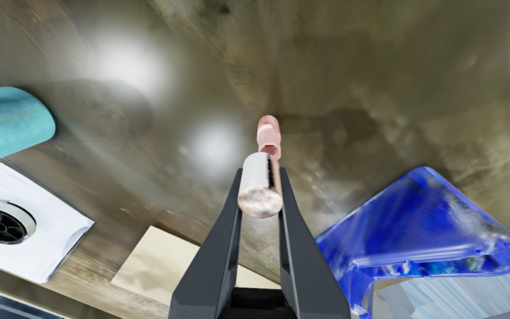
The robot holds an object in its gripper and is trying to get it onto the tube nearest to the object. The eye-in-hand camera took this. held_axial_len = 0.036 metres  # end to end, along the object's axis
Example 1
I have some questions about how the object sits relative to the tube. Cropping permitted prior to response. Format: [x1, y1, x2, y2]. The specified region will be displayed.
[210, 110, 320, 220]
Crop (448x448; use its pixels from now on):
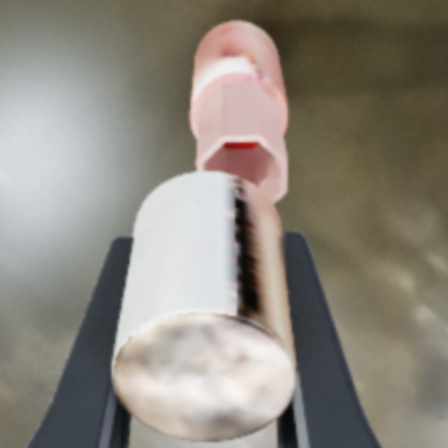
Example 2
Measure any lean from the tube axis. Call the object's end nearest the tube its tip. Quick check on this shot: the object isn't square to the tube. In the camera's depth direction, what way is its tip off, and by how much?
Toward the camera, 4°
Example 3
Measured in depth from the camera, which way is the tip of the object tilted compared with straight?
Toward the camera
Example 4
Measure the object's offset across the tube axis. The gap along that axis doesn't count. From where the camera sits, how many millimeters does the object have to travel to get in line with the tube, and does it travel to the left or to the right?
6.6 mm, to the right
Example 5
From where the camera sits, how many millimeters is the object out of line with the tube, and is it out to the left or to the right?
6.6 mm, to the left
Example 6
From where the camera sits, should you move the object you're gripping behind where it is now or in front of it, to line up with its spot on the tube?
Behind
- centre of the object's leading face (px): [207, 232]
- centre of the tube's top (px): [241, 177]
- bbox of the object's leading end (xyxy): [135, 169, 281, 288]
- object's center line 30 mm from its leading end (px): [204, 353]
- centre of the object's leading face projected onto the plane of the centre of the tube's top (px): [210, 158]
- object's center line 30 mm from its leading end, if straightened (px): [203, 340]
